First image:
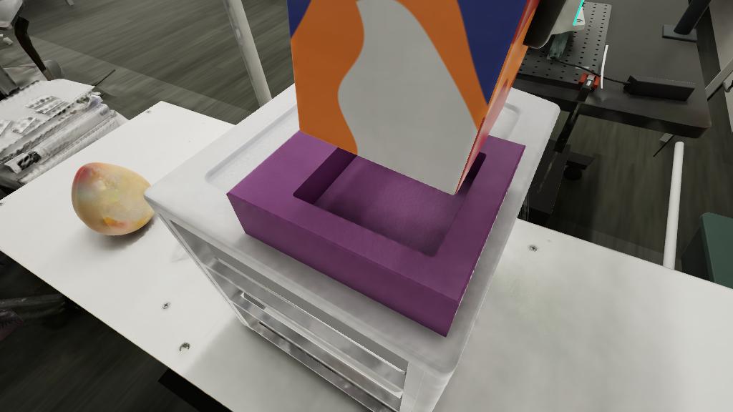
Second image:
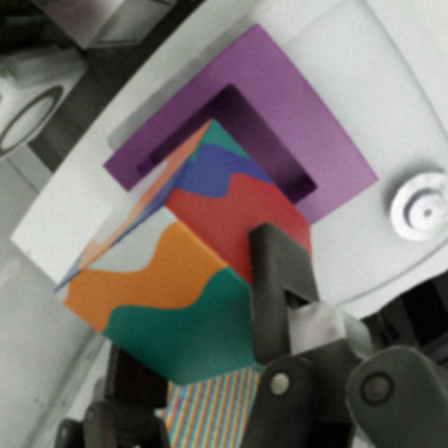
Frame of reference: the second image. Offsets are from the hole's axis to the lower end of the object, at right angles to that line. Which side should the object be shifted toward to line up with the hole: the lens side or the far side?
the lens side
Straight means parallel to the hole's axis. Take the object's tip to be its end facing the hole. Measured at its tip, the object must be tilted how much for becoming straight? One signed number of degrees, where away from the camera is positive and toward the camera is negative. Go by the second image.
+5°
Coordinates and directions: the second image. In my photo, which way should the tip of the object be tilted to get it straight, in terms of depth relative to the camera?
Away from the camera
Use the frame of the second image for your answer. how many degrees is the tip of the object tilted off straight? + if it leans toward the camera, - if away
+5°
